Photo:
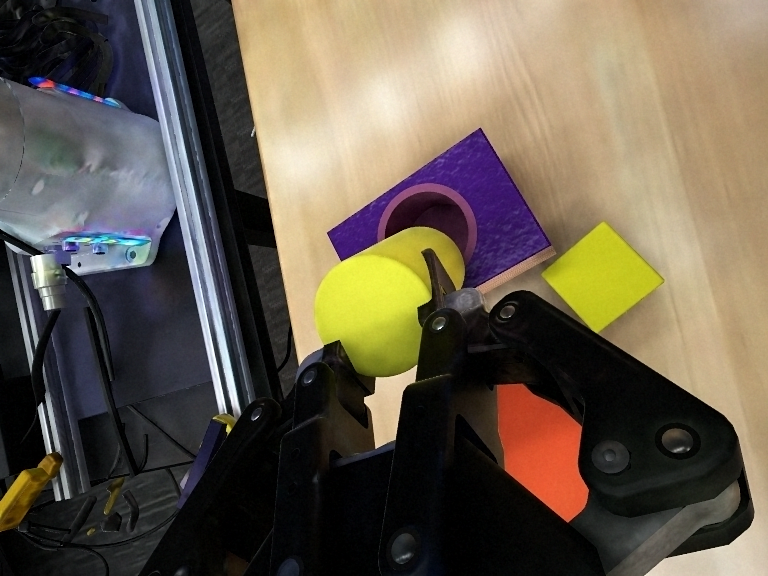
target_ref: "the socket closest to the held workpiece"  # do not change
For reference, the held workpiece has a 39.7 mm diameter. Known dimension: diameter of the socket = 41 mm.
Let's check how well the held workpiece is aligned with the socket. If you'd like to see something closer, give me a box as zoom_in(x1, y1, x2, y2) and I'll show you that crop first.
zoom_in(260, 80, 560, 380)
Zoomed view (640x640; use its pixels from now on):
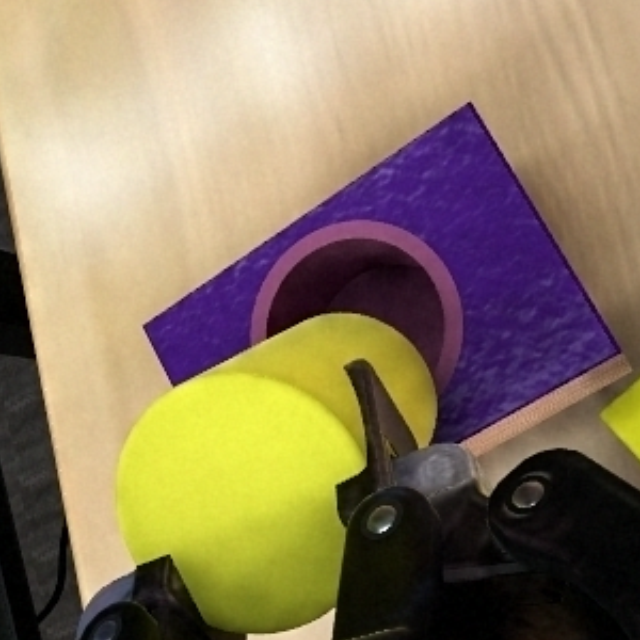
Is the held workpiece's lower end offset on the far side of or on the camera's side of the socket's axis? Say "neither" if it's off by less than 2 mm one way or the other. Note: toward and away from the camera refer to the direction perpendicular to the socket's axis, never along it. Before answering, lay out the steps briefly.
Leading end at [344, 404], socket at [352, 331]
Gap along the axis ≈ 6.2 mm
Pushed straight in, it lands at [352, 405]
Its miss has a component of 18.4 px towards the camera
Scale that way ≈ 4.33 px/mm
Offset = 18.4 / 4.33 = 4.2 mm
Answer: camera's side
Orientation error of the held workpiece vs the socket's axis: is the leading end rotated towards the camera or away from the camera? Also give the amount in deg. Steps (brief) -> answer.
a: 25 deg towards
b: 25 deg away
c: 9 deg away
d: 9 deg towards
Leading end at [344, 404]
50 mm back along its center line: [285, 463]
If it were straight, that would be at [253, 393]
The difference has a component of 44.0 px towards the camera
At about 5.53 px/mm, that's 44.0 / 5.53 = 8.0 mm
Its tail end leans asin(8.0 / 50) = 9° that way, so its leading end points away from the camera
Answer: c
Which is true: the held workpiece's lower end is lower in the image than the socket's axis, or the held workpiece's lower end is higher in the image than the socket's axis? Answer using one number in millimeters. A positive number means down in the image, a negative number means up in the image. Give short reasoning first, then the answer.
Leading end at [344, 404], socket at [352, 331]
Gap along the axis ≈ 6.2 mm
Pushed straight in, it lands at [352, 405]
Its miss has a component of 72.5 px down in the image
Scale that way ≈ 4.56 px/mm
Offset = 72.5 / 4.56 = 15.9 mm
Answer: 15.9
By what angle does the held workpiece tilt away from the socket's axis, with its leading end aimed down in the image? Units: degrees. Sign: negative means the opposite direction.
-12
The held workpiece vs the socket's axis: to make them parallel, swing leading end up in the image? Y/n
no
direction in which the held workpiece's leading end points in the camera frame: [0.27, -0.23, 0.93]
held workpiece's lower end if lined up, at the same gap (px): [343, 327]
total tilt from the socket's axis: 15 deg
